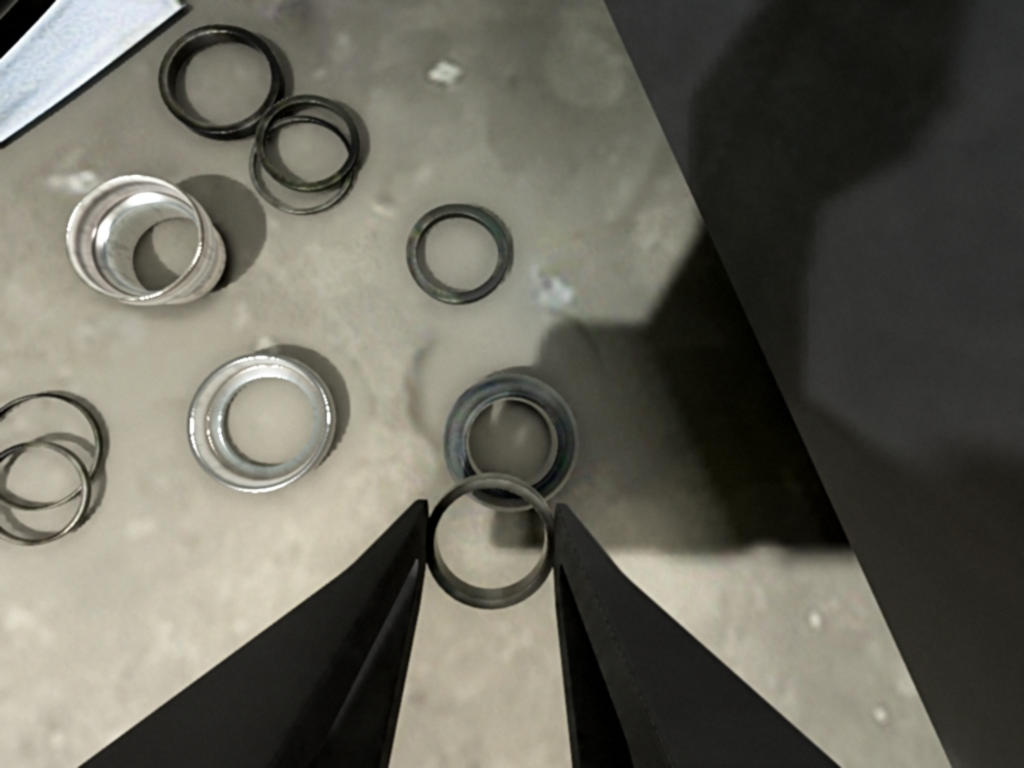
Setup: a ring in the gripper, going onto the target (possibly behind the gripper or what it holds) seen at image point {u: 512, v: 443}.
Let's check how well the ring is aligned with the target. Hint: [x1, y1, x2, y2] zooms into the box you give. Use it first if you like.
[400, 340, 800, 740]
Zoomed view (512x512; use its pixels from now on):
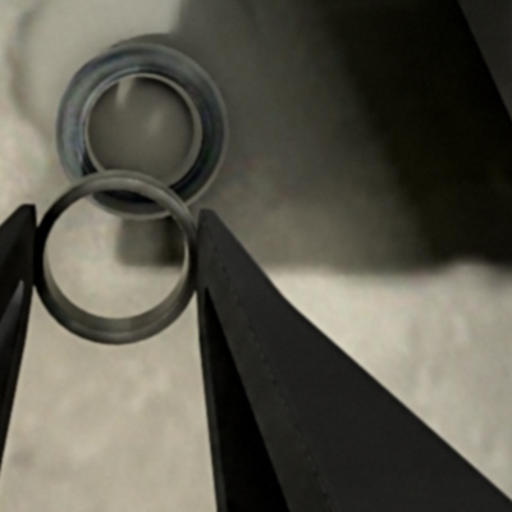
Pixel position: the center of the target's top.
(143, 132)
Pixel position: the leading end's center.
(117, 249)
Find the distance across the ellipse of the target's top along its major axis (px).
146
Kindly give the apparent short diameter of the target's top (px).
143
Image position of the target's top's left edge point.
(70, 132)
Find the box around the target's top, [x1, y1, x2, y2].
[71, 60, 215, 206]
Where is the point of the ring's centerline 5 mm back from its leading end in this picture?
(116, 259)
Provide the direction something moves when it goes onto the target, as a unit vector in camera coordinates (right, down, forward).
[-0.05, 0.08, 0.99]
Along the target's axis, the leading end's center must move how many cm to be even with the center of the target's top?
Hard to tell from nearly end-on: probably 0.90 to 2.30 cm. A look from the side would settle it.
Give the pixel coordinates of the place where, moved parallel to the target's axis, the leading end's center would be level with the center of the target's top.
(116, 229)
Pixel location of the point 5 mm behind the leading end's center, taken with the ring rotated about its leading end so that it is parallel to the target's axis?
(117, 256)
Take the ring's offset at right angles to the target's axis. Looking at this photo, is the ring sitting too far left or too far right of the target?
It's sitting too far left.
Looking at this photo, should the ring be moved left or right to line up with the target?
It should be moved right.
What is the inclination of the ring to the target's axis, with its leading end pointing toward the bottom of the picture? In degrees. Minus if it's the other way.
-6.8
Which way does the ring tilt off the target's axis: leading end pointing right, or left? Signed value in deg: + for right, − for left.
+1.9
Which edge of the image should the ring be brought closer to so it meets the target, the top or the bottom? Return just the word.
top
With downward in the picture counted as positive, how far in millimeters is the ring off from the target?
+24.0 mm
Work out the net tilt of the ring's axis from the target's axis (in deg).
7.0
